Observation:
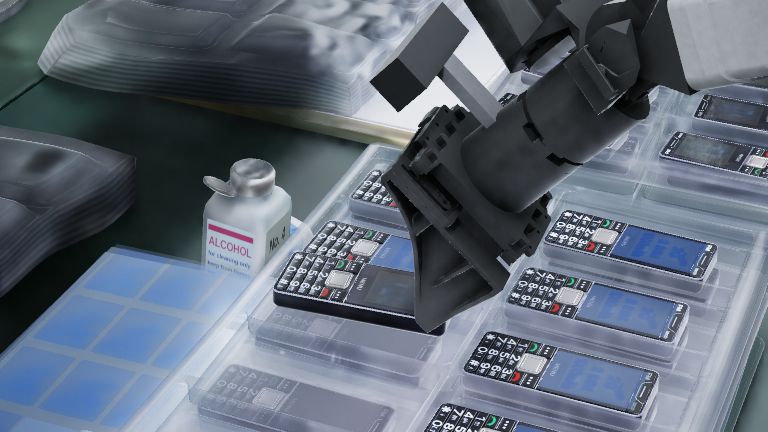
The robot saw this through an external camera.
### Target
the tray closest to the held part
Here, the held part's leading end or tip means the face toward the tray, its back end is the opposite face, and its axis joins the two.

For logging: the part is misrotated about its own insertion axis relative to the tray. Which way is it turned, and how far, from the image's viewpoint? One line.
counterclockwise 6 degrees
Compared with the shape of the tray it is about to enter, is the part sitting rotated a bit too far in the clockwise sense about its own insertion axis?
No
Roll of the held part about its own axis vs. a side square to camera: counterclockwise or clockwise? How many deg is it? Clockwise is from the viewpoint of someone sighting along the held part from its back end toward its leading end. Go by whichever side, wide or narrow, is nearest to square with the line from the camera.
15 deg clockwise
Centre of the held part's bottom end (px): (366, 303)
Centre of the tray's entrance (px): (365, 307)
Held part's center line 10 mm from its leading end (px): (367, 290)
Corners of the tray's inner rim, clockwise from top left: (292, 253), (488, 300), (446, 367), (240, 314)
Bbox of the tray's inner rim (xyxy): [240, 253, 488, 367]
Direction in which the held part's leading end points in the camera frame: [-0.04, 0.85, 0.52]
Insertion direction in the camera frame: [-0.03, 0.86, 0.51]
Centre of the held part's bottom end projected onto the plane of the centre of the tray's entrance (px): (366, 307)
